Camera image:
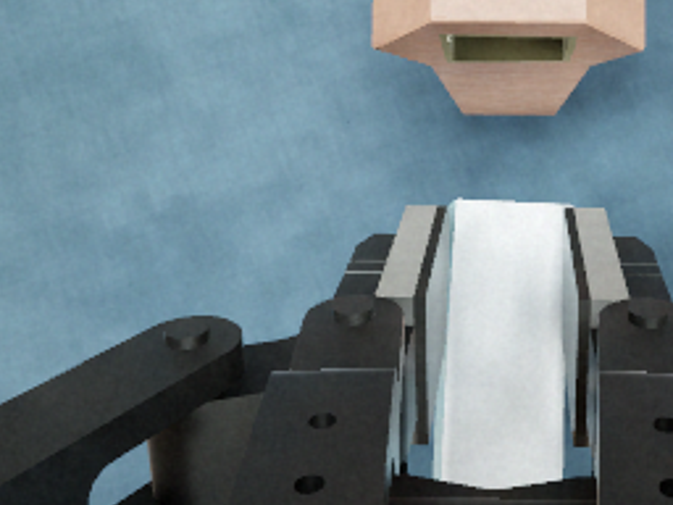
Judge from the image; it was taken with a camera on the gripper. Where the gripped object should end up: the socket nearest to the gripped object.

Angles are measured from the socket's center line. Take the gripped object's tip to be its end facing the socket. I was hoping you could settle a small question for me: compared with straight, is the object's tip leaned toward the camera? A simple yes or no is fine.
No
